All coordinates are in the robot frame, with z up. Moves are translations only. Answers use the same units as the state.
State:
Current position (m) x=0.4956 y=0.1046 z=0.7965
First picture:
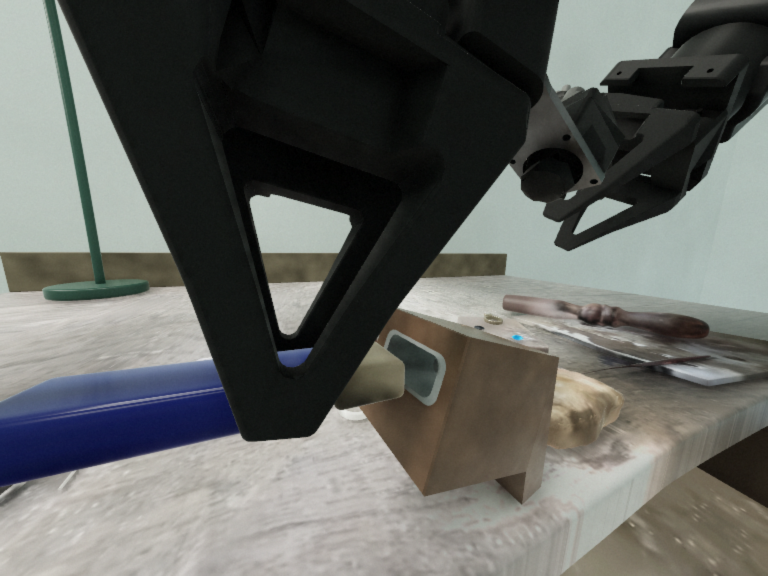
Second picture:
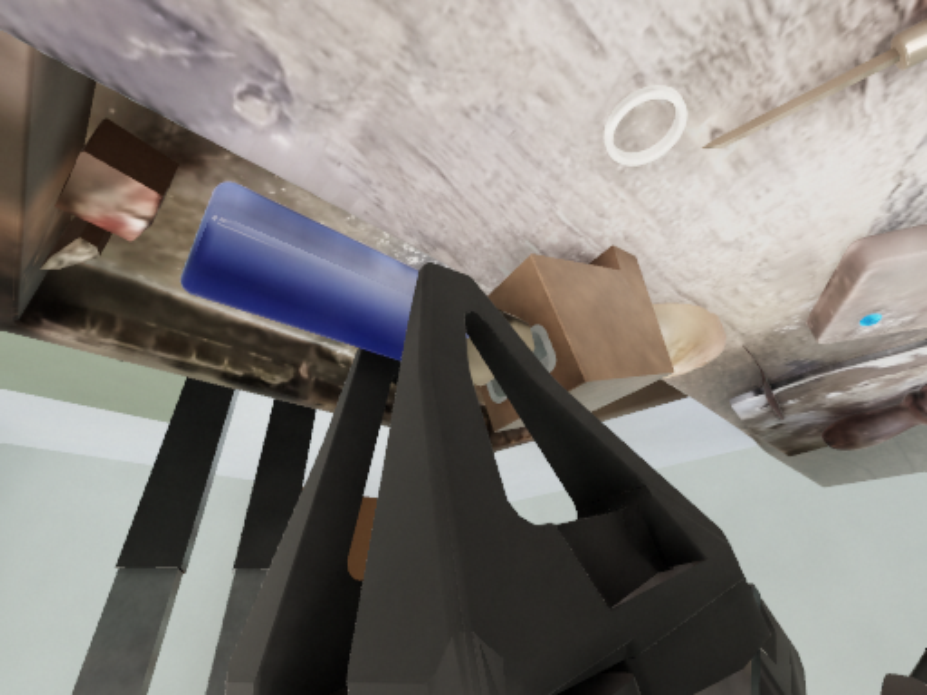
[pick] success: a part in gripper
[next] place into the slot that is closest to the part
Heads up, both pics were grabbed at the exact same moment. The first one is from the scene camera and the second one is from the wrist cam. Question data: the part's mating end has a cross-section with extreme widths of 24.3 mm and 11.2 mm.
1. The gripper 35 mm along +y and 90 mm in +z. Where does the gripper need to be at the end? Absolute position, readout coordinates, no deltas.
x=0.4956 y=0.1396 z=0.8865
